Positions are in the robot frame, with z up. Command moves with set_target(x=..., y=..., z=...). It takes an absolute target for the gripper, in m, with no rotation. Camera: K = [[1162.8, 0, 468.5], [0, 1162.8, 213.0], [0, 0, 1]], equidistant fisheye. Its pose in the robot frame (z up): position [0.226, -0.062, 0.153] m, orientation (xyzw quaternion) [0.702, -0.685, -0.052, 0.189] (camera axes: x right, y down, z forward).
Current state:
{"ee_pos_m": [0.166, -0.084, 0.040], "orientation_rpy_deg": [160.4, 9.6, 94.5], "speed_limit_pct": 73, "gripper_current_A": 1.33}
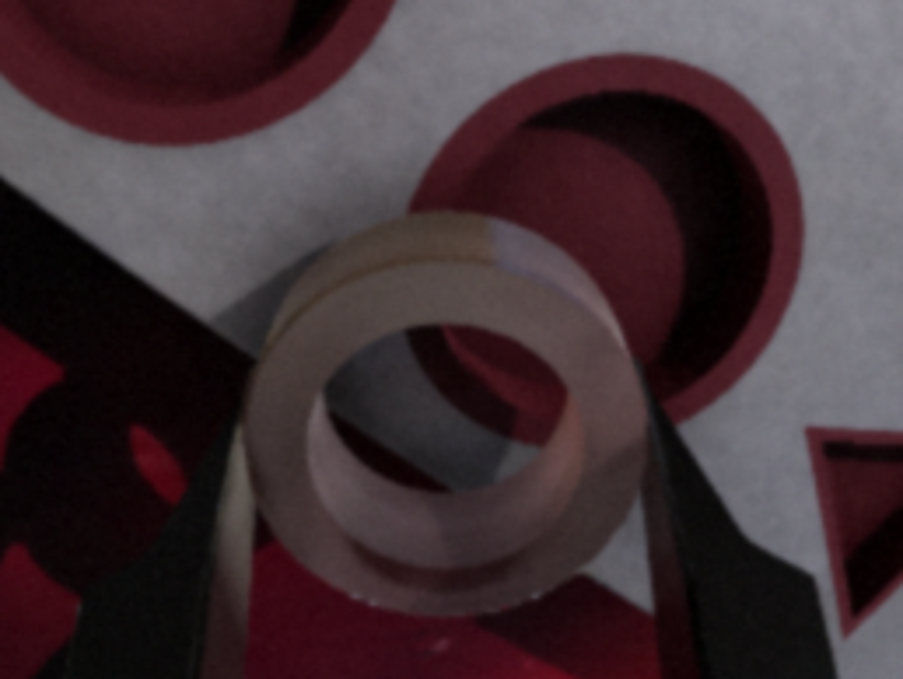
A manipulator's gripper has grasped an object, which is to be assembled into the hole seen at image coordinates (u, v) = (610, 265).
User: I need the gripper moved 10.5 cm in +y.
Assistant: set_target(x=0.166, y=0.021, z=0.040)
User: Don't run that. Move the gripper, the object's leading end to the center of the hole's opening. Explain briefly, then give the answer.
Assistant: Now at [0.166, -0.084, 0.040]
Move by [0.011, -0.021, -0.008]
x: 0.166 + 0.011 = 0.177
y: -0.084 - 0.021 = -0.105
z: 0.040 - 0.008 = 0.032
Answer: set_target(x=0.177, y=-0.105, z=0.032)
